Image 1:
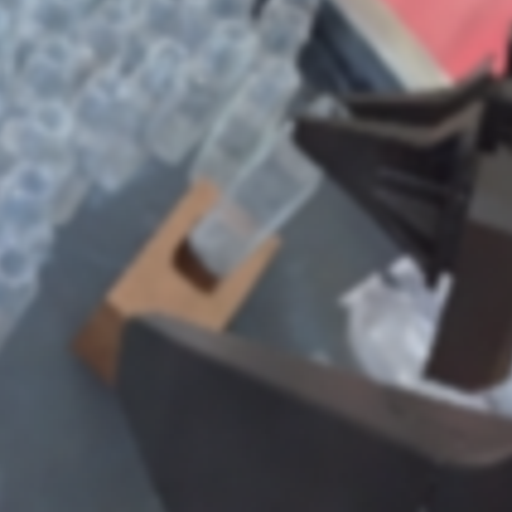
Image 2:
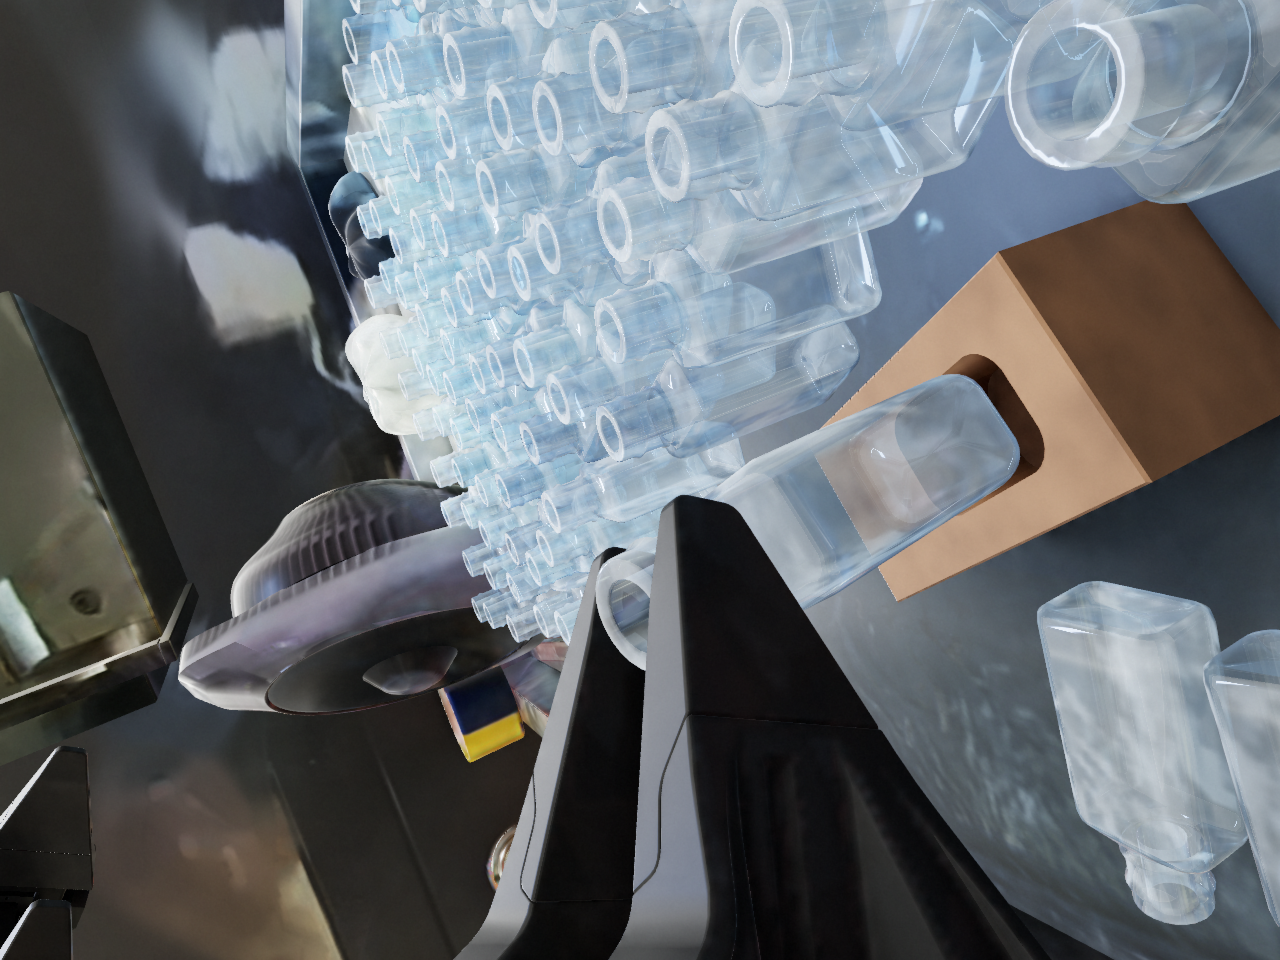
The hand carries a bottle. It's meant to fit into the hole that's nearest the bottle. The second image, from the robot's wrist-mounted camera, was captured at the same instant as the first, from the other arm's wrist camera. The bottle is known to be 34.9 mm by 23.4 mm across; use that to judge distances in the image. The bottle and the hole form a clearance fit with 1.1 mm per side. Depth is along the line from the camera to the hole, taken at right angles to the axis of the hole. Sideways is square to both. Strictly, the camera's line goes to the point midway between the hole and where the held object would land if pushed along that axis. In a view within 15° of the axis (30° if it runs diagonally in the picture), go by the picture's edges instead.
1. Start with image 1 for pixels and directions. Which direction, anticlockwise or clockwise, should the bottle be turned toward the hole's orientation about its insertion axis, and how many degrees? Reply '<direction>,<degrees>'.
anticlockwise,2

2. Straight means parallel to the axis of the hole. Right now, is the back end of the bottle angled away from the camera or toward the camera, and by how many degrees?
Away from the camera, 16 degrees

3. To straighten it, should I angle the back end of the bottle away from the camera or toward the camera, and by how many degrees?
Toward the camera, 16 degrees

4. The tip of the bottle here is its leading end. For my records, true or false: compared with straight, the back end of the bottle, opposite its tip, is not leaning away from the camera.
False
